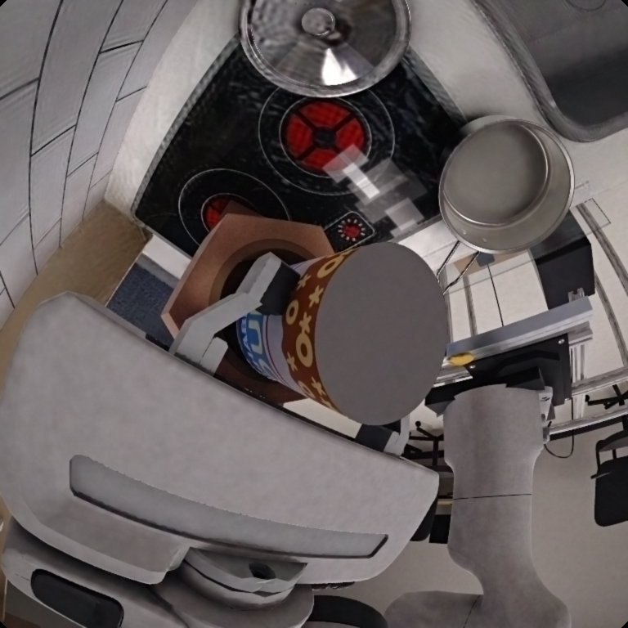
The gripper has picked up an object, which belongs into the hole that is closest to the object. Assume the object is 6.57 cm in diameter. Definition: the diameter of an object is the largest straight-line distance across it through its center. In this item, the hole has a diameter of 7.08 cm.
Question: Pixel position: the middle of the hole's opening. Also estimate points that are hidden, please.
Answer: (280, 310)
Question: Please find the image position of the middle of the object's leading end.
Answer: (292, 324)
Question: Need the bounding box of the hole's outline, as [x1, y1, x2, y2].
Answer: [219, 248, 331, 372]
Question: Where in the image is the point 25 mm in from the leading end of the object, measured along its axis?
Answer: (314, 326)
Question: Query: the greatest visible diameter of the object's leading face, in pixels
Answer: 116
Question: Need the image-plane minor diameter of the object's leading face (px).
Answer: 104
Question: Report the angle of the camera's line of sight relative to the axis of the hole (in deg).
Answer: 27.1
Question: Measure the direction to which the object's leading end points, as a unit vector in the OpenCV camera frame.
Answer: [-0.50, -0.02, 0.87]
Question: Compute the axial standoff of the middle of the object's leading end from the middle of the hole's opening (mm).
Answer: 2.6
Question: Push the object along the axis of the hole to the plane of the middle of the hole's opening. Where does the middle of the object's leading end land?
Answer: (290, 324)
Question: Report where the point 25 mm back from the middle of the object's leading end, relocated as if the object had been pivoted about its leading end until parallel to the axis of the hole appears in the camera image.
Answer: (317, 324)
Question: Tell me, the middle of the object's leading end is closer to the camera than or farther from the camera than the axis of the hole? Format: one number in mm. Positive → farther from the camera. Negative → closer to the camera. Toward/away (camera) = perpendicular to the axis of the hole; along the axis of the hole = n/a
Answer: 6.1
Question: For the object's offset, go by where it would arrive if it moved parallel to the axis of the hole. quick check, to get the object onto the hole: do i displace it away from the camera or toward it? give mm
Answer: toward the camera, 6.1 mm
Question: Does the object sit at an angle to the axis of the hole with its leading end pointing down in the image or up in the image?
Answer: Up
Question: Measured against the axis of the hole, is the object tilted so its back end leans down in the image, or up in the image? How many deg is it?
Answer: 2.7° down
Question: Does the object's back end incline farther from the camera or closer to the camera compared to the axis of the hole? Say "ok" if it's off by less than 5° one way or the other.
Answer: ok
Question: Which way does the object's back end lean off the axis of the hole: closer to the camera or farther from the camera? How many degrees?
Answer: 3.5° closer
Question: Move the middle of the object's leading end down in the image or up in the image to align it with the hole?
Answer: Up
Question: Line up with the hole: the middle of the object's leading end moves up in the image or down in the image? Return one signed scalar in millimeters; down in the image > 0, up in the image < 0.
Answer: -8.1
